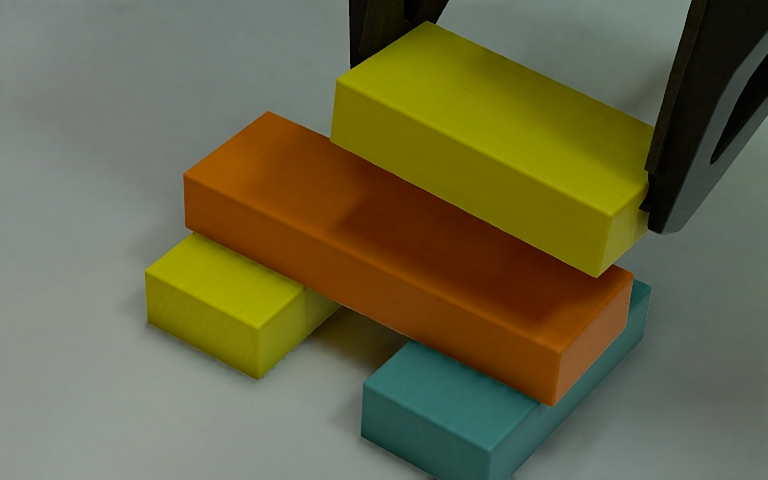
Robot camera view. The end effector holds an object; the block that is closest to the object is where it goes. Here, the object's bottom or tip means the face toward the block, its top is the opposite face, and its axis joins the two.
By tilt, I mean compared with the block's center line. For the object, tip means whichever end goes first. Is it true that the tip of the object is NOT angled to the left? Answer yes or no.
no
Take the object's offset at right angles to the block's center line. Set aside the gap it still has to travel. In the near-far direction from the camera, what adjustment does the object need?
Move it farther from the camera.
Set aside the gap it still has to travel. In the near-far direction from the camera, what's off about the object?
It's too near the camera.
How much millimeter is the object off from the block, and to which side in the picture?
18.0 mm to the right
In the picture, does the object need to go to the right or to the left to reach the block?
It needs to go to the left.
